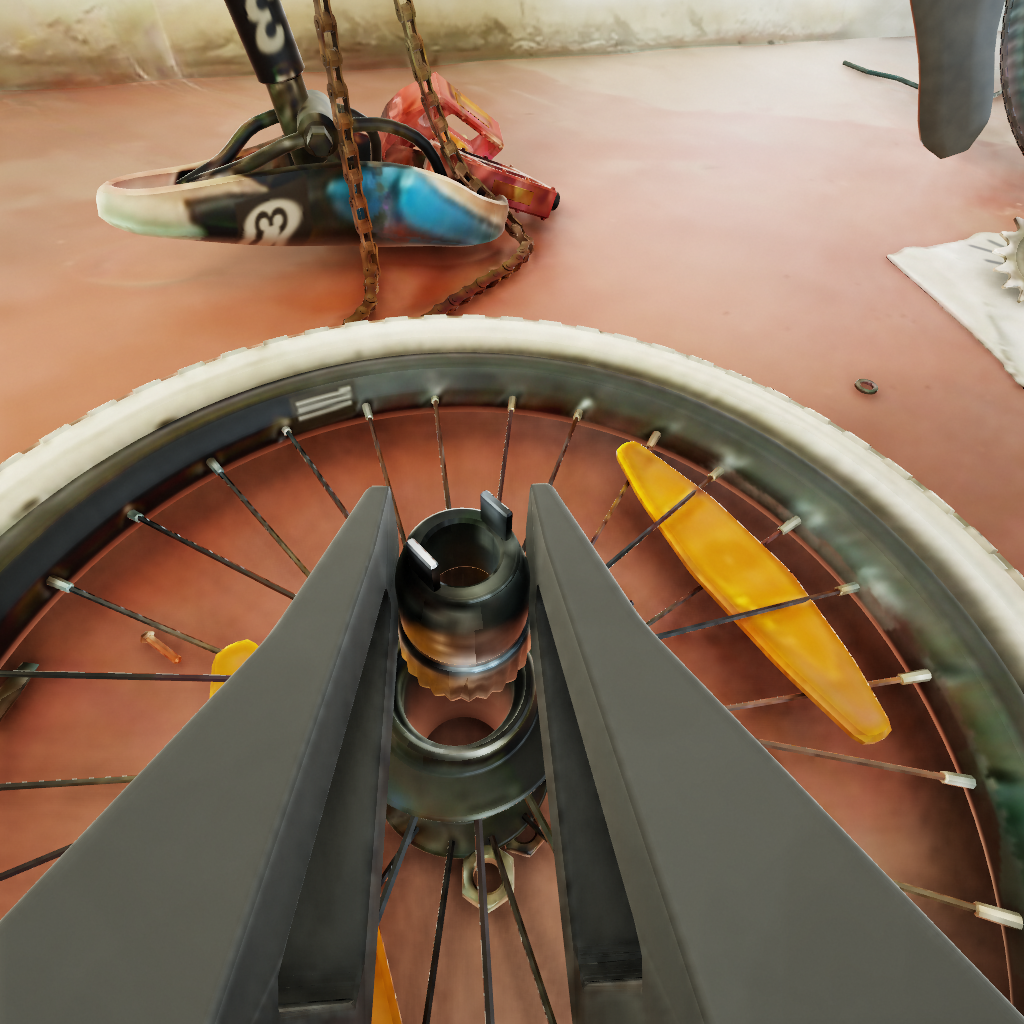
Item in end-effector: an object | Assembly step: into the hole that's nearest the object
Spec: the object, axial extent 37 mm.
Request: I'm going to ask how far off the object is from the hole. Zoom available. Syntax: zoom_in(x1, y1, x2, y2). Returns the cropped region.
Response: zoom_in(280, 480, 720, 920)
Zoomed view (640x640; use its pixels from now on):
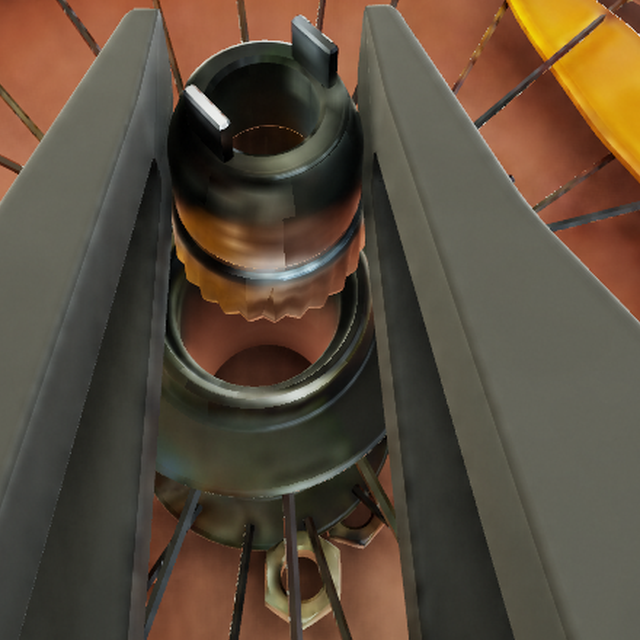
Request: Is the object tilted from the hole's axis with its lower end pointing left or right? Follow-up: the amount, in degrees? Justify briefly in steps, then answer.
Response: Lower end at (271, 240)
30 mm back along its center line: (264, 108)
If it were straight, that would be at (266, 106)
The difference has a component of 2.8 px left
At about 9.82 px/mm, that's 2.8 / 9.82 = 0.3 mm
Its top leans asin(0.3 / 30) = 1° that way, so its lower end points right
Answer: Right, 1°
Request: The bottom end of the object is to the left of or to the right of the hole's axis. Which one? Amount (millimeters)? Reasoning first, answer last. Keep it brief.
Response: Lower end at (271, 240), hole at (257, 286)
Gap along the axis ≈ 33.5 mm
Pushed straight in, it lands at (275, 336)
Its miss has a component of 15.5 px right
Scale that way ≈ 6.16 px/mm
Offset = 15.5 / 6.16 = 2.5 mm
Answer: Right, 2.5 mm
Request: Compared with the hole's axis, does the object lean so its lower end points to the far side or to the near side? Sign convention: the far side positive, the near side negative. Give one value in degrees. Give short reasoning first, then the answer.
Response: If it were straight, the object would be seen about 26° from end-on
It's seen about 26° from end-on
Its top leans 26 - 26 = 0°
Answer: 0
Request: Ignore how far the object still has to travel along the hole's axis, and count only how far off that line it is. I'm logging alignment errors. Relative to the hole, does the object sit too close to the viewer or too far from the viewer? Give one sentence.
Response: It sits too close to the viewer.
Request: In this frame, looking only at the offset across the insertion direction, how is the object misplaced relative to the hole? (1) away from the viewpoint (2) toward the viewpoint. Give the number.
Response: 2
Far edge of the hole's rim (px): (252, 195)
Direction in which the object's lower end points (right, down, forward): [-0.03, 0.63, 0.78]
